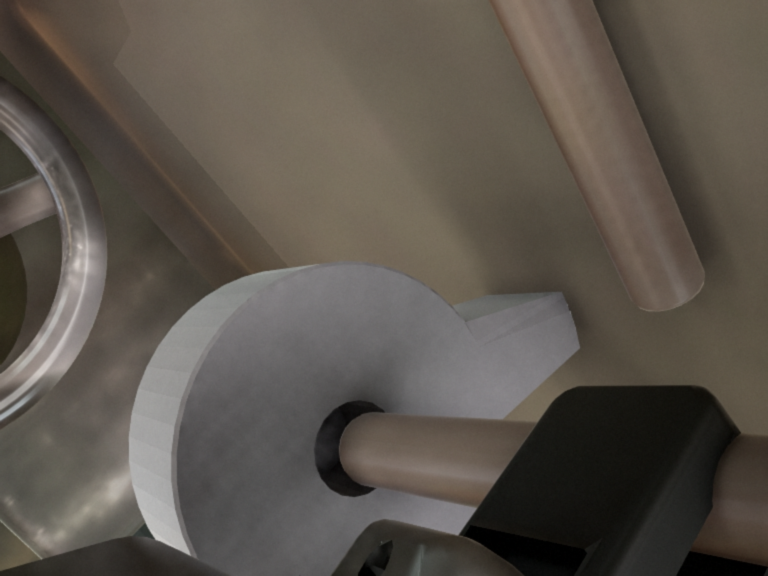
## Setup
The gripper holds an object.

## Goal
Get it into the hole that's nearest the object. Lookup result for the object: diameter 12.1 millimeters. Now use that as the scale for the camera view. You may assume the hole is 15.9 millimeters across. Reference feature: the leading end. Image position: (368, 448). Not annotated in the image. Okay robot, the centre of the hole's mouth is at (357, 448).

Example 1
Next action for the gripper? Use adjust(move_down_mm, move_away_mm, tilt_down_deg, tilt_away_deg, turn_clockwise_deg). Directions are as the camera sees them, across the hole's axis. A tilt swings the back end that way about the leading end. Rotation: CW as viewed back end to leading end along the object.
adjust(0.4, -1.9, 3, 0, 0)

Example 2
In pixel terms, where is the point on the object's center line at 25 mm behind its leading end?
(458, 460)

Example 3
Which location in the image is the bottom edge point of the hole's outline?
(345, 496)

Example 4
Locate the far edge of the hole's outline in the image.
(396, 458)

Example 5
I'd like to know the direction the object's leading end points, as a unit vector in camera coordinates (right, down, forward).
[-0.53, 0.10, 0.84]

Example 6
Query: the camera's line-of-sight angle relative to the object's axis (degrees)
31°

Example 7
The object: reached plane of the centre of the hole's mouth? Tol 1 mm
Yes

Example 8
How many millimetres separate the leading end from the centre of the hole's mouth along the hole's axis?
0 mm

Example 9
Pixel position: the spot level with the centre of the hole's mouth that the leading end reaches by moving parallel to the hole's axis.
(367, 448)
